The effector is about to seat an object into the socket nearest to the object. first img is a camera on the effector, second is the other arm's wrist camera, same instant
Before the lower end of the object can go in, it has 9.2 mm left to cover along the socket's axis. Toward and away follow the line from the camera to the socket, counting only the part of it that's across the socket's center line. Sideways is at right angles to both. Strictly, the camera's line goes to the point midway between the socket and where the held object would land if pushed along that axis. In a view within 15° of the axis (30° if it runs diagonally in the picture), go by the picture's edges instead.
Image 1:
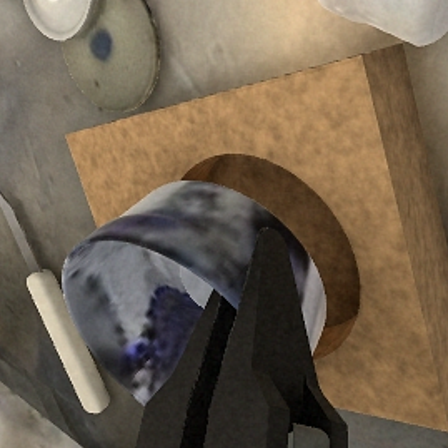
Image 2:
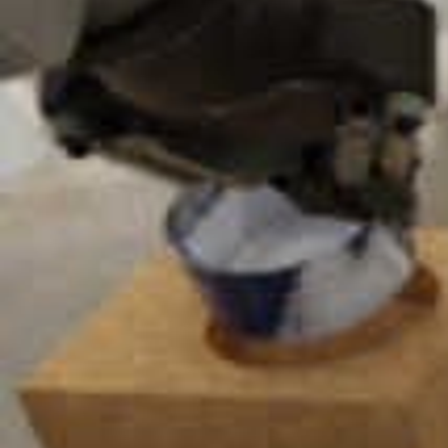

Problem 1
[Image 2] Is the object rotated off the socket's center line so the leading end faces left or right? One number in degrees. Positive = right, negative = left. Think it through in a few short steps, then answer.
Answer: Leading end at [313, 277]
20 mm back along its center line: [288, 223]
If it were straight, that would be at [292, 216]
The difference has a component of 5.9 px left
At about 3.77 px/mm, that's 5.9 / 3.77 = 1.6 mm
Its back end leans asin(1.6 / 20) = 5° that way, so its leading end points right
Answer: +5

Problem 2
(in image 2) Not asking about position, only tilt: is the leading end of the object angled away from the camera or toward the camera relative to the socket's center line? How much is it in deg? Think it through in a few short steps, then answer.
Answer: If it were straight, the object would be seen about 63° from end-on
It's seen about 54° from end-on
Its back end leans 63 - 54 = 9° toward the camera, so its leading end points away from the camera
Answer: Away, 9 degrees

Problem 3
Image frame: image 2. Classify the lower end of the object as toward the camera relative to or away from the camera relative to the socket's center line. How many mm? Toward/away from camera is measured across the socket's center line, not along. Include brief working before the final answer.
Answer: Image 2: leading end at [313, 277], socket at [324, 309]
Image 1: leading end at [227, 269], socket at [252, 262]
Let g be the gap along the axis, d the offset away from image 2's camera, and s the offset to the right in image 2
s ≈ 0.2 mm
In image 2 it looks 9.5 mm out along the axis: 0.89 g + 0.46 d = 9.5
In image 1 it looks -3.0 mm across the axis (down is positive): -1.0 d - 0.05 s = -3.0
Solving: g = 9.1 mm, d = 3.0 mm
Answer: Away, 3.0 mm
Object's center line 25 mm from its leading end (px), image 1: [172, 341]
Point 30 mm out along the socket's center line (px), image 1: [183, 323]
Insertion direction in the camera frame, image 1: [0.51, -0.27, 0.82]
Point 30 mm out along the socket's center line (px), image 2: [292, 218]
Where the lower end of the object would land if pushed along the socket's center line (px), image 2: [323, 304]
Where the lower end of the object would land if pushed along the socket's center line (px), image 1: [245, 254]
